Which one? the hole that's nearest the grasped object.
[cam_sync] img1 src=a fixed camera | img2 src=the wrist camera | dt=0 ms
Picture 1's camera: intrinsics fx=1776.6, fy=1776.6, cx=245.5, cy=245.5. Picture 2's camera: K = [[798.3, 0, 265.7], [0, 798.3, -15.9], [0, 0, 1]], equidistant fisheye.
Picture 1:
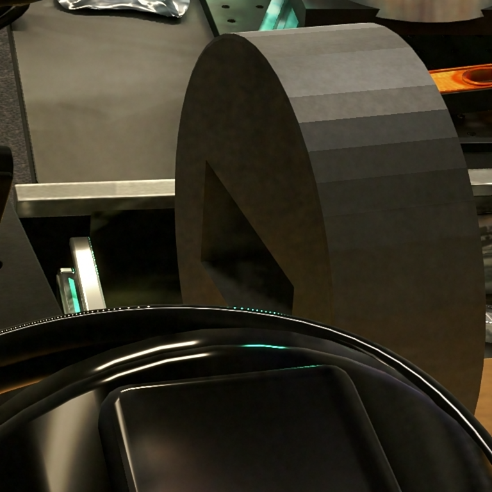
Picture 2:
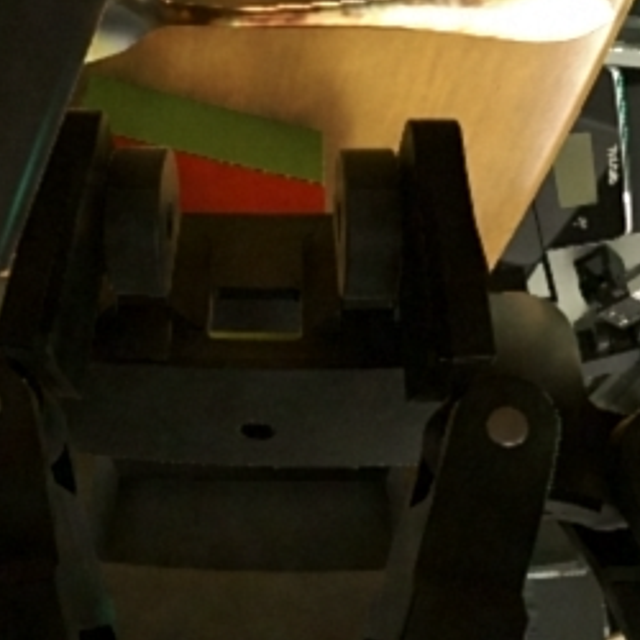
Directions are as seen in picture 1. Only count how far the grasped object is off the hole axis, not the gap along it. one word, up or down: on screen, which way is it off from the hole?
down
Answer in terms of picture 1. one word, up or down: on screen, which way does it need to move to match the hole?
up
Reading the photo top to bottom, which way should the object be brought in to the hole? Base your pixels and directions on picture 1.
Toward the top
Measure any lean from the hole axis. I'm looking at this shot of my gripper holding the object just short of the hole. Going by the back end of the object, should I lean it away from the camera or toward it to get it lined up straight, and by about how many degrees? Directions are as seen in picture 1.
Toward the camera, 4.3°
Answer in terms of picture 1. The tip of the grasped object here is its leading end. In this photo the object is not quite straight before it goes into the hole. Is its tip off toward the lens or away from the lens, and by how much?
Toward the lens, 4.3°
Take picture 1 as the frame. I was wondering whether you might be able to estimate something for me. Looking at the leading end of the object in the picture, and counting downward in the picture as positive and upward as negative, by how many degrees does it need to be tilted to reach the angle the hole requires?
+7.7°
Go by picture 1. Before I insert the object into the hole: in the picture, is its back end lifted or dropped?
Dropped
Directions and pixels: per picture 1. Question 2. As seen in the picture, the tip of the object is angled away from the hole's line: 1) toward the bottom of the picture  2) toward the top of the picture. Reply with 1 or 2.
2
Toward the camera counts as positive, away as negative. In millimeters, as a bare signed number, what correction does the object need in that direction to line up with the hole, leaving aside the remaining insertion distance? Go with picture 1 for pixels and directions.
5.3
